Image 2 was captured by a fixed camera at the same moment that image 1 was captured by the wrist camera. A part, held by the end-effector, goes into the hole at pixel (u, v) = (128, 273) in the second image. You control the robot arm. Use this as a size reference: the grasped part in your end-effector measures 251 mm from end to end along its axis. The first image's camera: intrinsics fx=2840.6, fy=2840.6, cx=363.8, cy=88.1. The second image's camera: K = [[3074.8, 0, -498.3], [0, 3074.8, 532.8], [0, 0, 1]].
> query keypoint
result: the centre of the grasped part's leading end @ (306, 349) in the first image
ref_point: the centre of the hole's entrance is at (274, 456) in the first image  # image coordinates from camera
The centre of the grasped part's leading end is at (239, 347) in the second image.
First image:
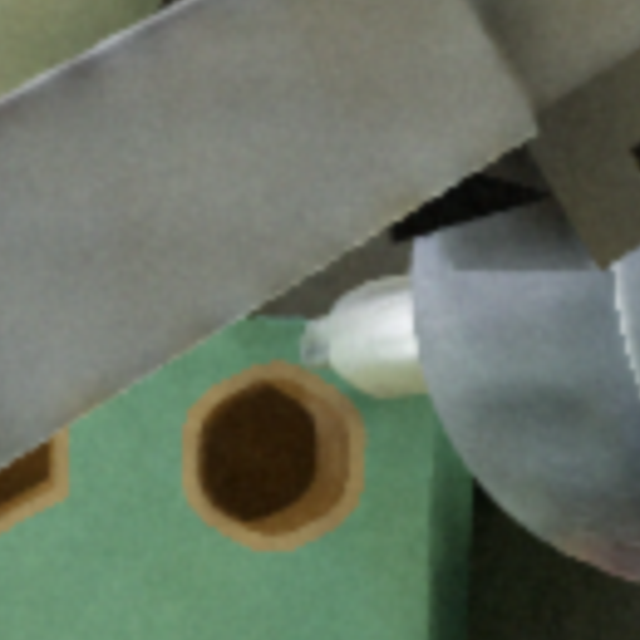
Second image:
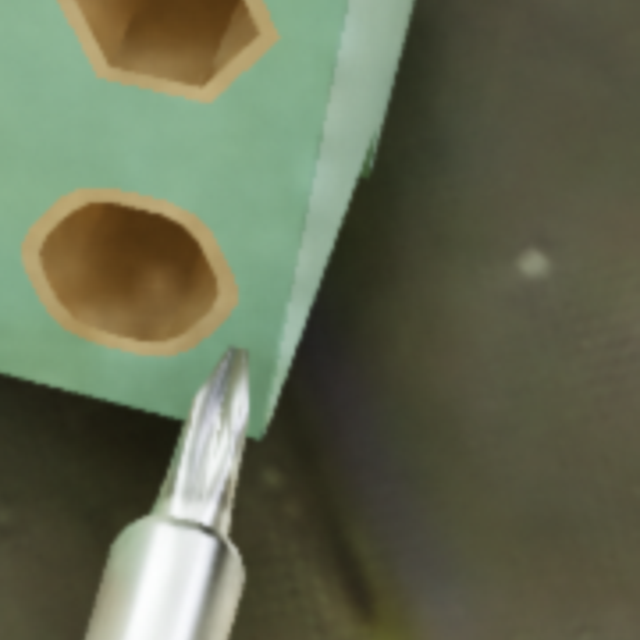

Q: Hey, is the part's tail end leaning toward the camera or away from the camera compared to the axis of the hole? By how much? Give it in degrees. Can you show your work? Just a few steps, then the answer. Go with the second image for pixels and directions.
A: Leading end at (239, 347)
20 mm back along its center line: (177, 570)
If it were straight, that would be at (169, 531)
The difference has a component of 39.7 px away from the camera
At about 9.06 px/mm, that's 39.7 / 9.06 = 4.4 mm
Its tail end leans asin(4.4 / 20) = 13° that way, so its leading end points toward the camera
=> 13° away

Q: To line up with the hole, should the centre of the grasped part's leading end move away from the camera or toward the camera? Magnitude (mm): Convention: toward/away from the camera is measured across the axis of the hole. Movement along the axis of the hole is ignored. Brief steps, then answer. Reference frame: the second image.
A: Leading end at (239, 347), hole at (128, 273)
Gap along the axis ≈ 2.6 mm
Pushed straight in, it lands at (247, 325)
Its miss has a component of 7.3 px away from the camera
Scale that way ≈ 9.38 px/mm
Offset = 7.3 / 9.38 = 0.8 mm
=> 0.8 mm toward
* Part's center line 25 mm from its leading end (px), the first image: (406, 332)
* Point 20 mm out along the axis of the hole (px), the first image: (295, 462)
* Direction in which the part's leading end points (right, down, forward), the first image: [-0.35, 0.14, 0.93]
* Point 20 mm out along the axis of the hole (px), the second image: (53, 451)
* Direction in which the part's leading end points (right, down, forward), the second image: [0.33, -0.85, 0.42]
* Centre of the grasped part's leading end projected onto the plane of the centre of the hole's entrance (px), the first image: (303, 349)

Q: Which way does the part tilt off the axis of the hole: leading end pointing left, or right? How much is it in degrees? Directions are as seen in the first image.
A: 13° left

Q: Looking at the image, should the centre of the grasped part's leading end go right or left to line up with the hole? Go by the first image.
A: Left

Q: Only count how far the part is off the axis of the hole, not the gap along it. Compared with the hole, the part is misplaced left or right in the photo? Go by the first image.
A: Right
